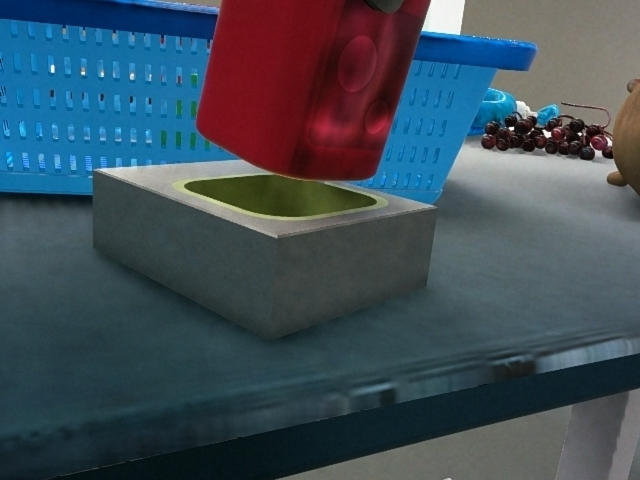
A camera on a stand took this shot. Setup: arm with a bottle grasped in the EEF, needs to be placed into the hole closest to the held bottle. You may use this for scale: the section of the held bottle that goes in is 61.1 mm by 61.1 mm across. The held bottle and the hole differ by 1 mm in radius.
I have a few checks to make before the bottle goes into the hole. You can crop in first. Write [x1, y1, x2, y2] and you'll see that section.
[120, 0, 450, 330]
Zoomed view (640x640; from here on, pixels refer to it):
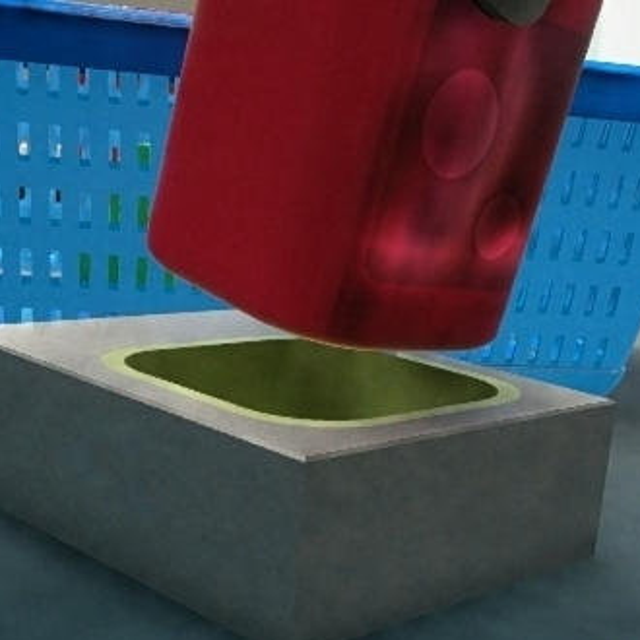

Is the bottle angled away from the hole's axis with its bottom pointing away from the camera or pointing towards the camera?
Away

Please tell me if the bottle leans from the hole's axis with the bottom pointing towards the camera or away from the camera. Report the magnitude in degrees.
Away, 4°

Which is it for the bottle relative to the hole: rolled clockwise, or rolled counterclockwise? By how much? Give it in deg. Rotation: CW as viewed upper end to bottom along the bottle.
0°

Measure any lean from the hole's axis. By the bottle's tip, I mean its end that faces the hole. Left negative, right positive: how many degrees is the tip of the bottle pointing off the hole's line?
-10°

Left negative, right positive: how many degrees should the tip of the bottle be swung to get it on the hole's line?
10°
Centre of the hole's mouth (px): x=313, y=374
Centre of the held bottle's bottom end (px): x=319, y=305
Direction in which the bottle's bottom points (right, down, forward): [-0.27, 0.91, 0.32]
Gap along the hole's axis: 13.3 mm
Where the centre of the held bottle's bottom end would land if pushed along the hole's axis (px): x=314, y=369
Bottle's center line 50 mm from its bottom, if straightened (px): x=339, y=47
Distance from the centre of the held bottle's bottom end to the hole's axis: 5.0 mm
